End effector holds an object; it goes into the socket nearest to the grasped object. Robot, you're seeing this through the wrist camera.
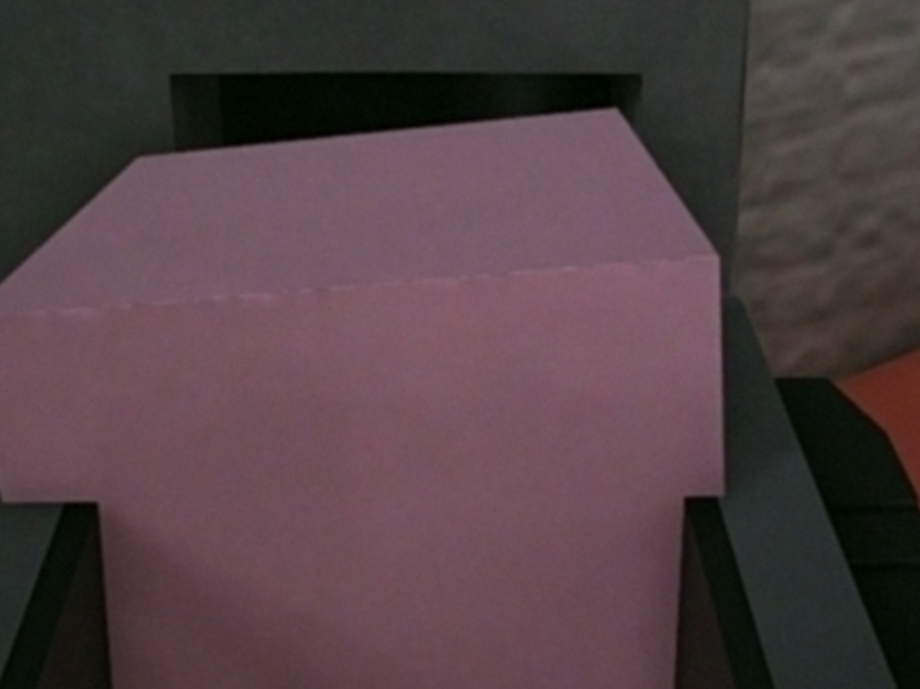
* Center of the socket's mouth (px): (414, 296)
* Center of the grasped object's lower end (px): (407, 359)
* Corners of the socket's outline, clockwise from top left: (169, 74), (648, 67), (634, 498), (203, 503)
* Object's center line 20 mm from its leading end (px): (402, 487)
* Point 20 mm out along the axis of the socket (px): (406, 407)
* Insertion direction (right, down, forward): [0.00, -0.29, 0.96]
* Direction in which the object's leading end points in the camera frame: [-0.01, -0.26, 0.97]
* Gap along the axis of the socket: 9 mm
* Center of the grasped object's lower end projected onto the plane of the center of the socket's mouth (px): (411, 315)
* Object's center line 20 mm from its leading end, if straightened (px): (397, 497)
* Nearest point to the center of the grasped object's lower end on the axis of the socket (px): (411, 340)
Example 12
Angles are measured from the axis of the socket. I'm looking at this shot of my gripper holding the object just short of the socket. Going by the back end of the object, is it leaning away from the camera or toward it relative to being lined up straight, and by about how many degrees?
Toward the camera, 2°
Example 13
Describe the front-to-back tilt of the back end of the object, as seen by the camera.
Leaning toward the camera
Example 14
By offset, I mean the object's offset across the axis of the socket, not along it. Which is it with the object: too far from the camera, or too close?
Too far from the camera, 2 mm.
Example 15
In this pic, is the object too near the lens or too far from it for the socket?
Too far
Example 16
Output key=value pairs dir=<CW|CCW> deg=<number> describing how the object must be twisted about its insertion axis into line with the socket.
dir=CW deg=5
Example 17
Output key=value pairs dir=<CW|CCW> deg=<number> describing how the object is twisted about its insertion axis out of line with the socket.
dir=CCW deg=5
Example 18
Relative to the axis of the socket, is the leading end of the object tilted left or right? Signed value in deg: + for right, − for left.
-1
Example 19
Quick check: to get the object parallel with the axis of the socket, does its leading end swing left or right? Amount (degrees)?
1 deg right
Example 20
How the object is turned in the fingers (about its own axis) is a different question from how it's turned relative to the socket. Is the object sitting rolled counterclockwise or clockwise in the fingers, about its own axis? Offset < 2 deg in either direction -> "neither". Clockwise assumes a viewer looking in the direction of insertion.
Counterclockwise
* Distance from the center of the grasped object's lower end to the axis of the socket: 2 mm
